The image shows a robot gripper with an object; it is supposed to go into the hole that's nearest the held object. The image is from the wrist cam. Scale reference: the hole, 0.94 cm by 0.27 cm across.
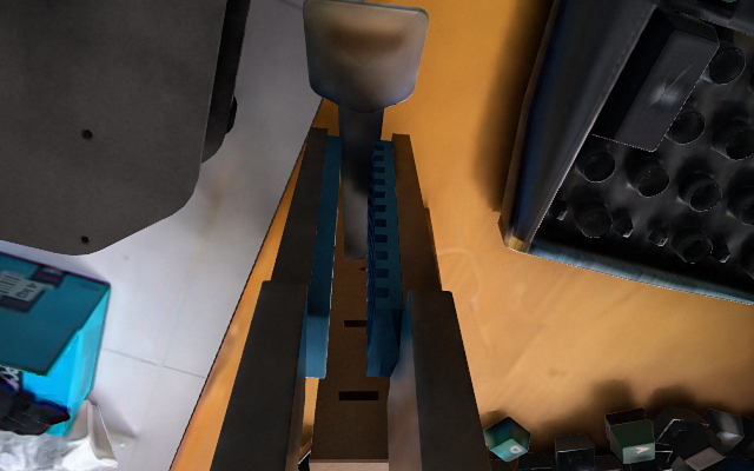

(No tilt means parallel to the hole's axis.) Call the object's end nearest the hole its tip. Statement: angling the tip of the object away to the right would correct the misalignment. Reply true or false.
true
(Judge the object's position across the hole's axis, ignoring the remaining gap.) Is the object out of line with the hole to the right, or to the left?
left
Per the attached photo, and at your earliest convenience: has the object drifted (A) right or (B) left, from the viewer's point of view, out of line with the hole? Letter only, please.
B
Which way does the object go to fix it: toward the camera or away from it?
Away from the camera, 2.9 mm.
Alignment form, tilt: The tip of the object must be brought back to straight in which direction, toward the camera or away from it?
The tip must be brought back 5° toward the camera.
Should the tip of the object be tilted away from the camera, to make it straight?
No
